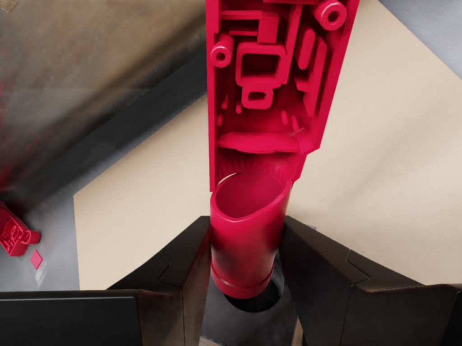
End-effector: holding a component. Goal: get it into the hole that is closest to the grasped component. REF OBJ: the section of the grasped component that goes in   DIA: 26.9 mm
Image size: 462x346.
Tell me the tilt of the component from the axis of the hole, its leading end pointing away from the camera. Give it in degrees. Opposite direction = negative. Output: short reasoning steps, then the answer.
Leading end at [241, 270]
50 mm back along its center line: [249, 188]
If it were straight, that would be at [244, 195]
The difference has a component of 7.3 px away from the camera
At about 2.3 px/mm, that's 7.3 / 2.3 = 3.2 mm
Its tail end leans asin(3.2 / 50) = 4° that way, so its leading end points toward the camera
Final answer: -4
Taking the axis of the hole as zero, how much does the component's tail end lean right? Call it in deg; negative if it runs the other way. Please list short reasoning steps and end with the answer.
Leading end at [241, 270]
50 mm back along its center line: [249, 188]
If it were straight, that would be at [244, 195]
The difference has a component of 5.0 px right
At about 3.11 px/mm, that's 5.0 / 3.11 = 1.6 mm
Its tail end leans asin(1.6 / 50) = 2° that way, so its leading end points left
Final answer: 2
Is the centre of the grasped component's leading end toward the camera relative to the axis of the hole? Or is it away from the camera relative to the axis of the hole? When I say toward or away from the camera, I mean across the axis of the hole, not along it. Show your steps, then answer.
Leading end at [241, 270], hole at [252, 279]
Gap along the axis ≈ 5.1 mm
Pushed straight in, it lands at [240, 275]
Its miss has a component of 2.3 px away from the camera
Scale that way ≈ 2.12 px/mm
Offset = 2.3 / 2.12 = 1.1 mm
Final answer: Away
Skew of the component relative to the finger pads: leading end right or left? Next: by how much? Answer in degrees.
0 deg
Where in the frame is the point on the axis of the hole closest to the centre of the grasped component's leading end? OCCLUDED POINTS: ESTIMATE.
[252, 273]
